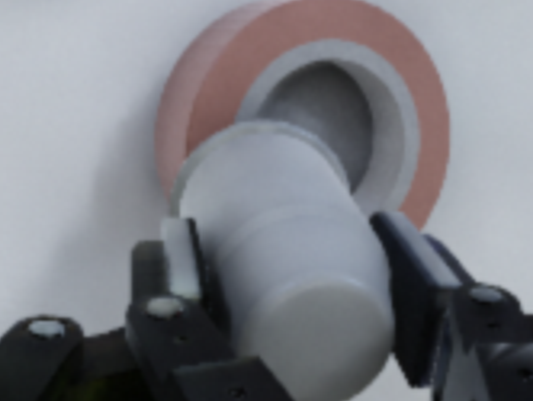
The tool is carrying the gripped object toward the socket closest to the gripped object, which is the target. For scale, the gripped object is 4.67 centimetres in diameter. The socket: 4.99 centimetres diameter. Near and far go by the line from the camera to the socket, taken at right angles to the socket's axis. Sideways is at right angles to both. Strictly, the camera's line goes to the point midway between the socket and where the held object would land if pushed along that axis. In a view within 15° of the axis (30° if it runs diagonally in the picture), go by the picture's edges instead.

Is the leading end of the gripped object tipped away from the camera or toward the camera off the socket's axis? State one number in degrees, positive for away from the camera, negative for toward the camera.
10.9
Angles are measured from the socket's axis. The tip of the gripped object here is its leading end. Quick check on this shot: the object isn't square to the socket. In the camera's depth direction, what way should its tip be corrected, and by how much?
Toward the camera, 10.9°
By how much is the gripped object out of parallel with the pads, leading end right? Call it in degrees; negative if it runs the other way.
0.0
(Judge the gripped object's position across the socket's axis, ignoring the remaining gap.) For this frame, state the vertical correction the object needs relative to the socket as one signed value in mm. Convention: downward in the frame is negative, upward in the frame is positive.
+21 mm
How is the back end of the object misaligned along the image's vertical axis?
Tilted down
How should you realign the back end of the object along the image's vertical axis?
Tilt it up
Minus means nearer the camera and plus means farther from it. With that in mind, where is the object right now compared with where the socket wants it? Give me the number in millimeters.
-18 mm
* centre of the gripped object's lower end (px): (259, 207)
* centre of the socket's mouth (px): (330, 150)
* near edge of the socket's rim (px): (255, 116)
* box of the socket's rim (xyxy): [248, 59, 404, 238]
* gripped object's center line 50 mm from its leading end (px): (297, 295)
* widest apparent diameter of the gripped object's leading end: 180 px
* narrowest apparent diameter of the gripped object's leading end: 166 px
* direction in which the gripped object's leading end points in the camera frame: [0.03, -0.29, 0.96]
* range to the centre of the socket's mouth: 22.0 cm
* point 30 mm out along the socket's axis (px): (389, 168)
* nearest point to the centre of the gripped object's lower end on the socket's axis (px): (346, 155)
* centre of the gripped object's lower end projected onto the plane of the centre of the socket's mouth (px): (246, 199)
